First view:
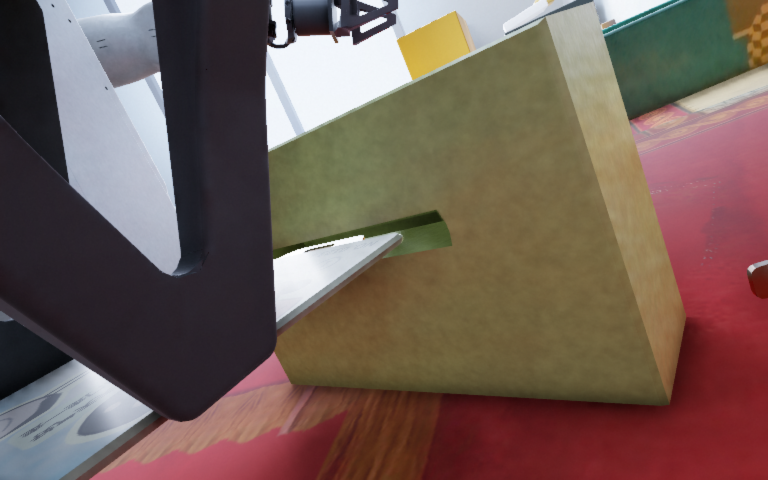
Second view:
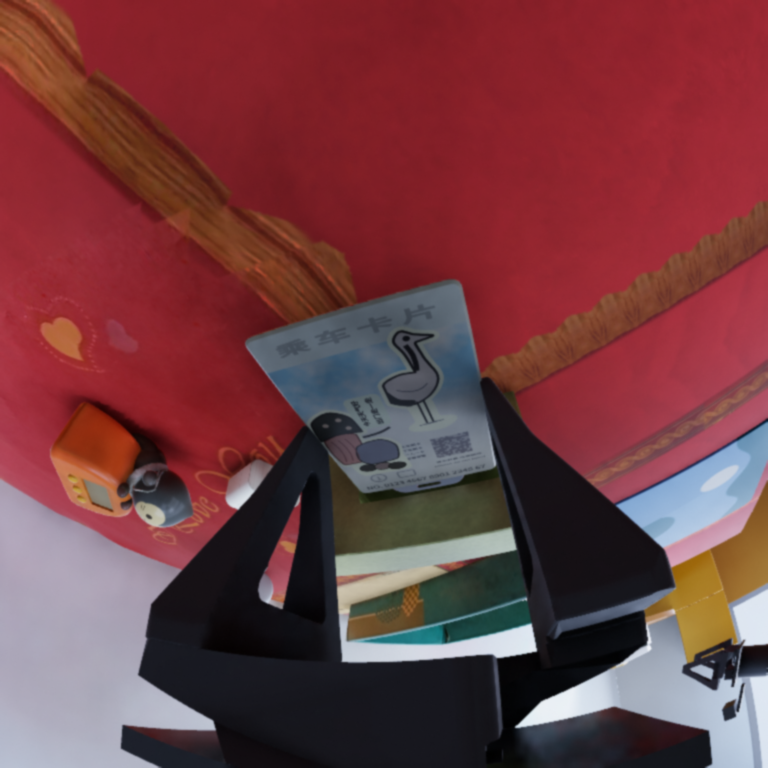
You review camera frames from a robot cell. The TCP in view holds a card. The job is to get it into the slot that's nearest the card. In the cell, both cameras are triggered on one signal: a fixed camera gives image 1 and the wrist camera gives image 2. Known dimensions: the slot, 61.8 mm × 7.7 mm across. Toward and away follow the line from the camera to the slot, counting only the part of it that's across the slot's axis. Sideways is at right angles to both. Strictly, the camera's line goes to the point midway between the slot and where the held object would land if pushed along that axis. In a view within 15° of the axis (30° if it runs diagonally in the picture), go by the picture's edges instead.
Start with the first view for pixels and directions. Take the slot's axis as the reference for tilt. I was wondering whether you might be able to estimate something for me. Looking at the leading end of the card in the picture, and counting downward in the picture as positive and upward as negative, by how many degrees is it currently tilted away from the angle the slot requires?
+2°

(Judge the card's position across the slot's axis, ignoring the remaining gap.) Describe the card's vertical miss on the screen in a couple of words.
Too far up
